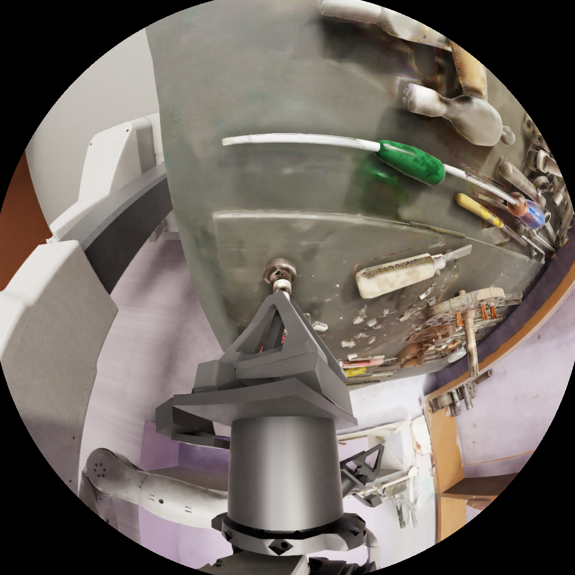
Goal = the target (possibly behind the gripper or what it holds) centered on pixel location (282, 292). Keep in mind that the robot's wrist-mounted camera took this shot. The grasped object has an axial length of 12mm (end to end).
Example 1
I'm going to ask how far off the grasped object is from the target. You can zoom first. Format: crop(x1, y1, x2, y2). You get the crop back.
crop(250, 240, 350, 340)
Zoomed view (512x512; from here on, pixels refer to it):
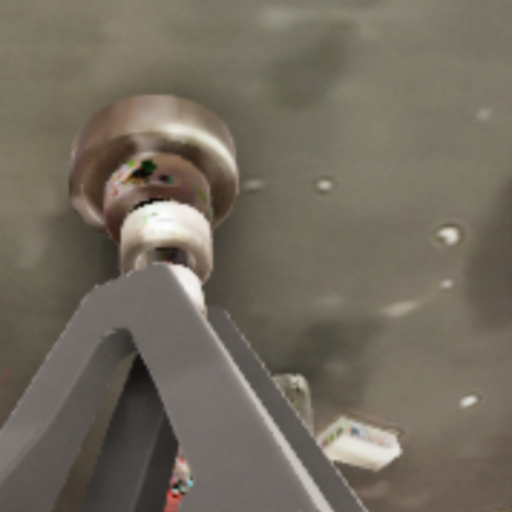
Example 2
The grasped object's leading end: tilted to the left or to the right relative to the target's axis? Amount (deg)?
Left, 3°
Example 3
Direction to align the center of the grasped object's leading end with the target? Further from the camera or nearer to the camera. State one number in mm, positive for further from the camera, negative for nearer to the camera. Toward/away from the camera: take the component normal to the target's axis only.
3
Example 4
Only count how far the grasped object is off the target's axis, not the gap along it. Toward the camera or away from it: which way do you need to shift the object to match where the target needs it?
Away
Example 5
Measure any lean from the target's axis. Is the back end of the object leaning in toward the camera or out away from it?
toward
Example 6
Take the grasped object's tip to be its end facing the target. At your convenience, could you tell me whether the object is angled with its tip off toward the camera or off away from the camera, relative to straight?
Away
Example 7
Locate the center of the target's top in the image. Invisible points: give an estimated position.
(165, 269)
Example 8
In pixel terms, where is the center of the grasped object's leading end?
(166, 286)
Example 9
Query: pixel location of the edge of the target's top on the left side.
(118, 270)
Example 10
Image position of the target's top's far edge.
(166, 299)
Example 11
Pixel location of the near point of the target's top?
(165, 237)
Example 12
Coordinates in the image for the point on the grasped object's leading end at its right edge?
(200, 285)
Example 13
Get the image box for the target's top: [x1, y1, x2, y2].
[119, 237, 212, 299]
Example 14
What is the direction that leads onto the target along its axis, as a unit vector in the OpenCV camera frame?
[-0.03, -0.73, 0.68]
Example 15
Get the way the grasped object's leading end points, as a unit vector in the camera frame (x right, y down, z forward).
[-0.08, -0.64, 0.76]
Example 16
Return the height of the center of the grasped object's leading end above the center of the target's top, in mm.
6 mm
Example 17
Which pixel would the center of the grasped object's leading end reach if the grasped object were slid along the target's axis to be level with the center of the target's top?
(165, 258)
